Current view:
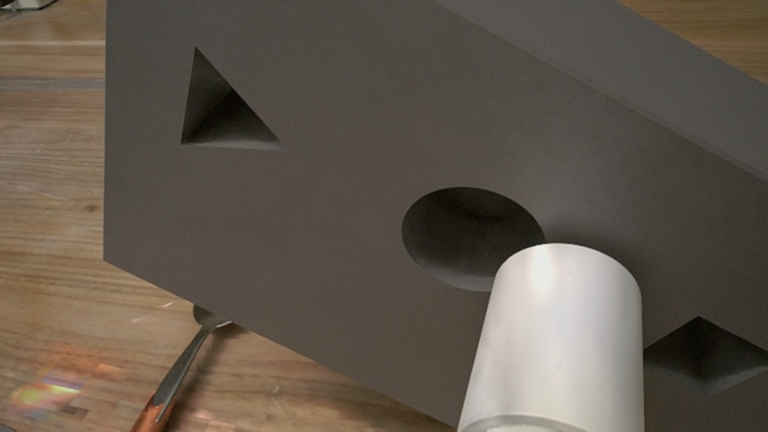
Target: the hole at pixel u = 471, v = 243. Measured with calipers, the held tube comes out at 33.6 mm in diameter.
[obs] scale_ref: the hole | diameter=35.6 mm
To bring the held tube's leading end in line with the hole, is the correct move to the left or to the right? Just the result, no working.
Left
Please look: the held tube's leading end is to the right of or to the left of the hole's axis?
Right
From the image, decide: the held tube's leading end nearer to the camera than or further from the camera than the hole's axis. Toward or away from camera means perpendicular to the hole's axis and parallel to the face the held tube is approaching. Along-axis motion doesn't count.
Further
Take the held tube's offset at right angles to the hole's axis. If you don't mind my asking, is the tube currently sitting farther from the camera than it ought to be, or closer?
farther
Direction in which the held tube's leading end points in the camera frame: [0.32, -0.62, 0.72]
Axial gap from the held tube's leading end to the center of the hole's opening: 0.0048 m
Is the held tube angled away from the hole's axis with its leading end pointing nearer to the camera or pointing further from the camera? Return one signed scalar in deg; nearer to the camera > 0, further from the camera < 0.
-3
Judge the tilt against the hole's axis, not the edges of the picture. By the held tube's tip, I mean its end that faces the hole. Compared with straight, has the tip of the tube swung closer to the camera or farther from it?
farther
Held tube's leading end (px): (564, 295)
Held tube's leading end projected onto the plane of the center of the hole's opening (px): (565, 280)
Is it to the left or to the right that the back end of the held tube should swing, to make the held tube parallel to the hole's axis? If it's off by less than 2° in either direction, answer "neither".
Right
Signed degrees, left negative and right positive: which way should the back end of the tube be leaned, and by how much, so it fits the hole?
+3°
